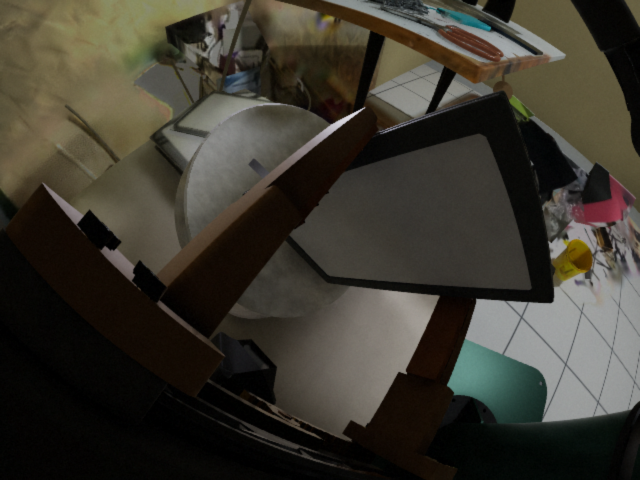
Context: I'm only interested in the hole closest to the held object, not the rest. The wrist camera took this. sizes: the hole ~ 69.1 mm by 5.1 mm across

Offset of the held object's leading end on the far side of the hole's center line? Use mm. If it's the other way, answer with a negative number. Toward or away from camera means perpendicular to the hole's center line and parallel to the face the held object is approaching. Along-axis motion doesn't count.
-12
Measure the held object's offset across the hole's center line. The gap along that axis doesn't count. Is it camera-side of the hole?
Yes.
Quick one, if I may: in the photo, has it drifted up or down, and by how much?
Down, 17 mm
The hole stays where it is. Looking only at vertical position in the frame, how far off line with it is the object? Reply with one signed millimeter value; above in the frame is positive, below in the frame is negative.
-17 mm
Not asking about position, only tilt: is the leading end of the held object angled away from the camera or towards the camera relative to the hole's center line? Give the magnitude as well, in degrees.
Towards, 1°
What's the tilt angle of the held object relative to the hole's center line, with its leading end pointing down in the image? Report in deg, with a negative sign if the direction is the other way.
0
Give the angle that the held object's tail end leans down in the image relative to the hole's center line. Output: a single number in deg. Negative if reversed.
0
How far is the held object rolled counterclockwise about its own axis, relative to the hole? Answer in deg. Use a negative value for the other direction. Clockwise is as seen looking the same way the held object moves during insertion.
-4
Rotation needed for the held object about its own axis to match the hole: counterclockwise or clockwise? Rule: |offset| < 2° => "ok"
Counterclockwise
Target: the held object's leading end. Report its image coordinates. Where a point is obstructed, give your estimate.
(289, 240)
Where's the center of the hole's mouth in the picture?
(297, 205)
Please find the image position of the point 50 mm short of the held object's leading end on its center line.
(359, 236)
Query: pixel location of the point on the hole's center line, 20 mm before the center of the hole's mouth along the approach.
(318, 199)
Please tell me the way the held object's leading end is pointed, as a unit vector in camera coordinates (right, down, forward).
[-0.60, 0.04, 0.80]
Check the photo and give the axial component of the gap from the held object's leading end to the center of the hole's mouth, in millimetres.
5 mm
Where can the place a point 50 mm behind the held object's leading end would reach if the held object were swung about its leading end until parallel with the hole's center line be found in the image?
(358, 235)
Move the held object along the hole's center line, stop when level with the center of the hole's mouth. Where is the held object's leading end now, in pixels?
(284, 241)
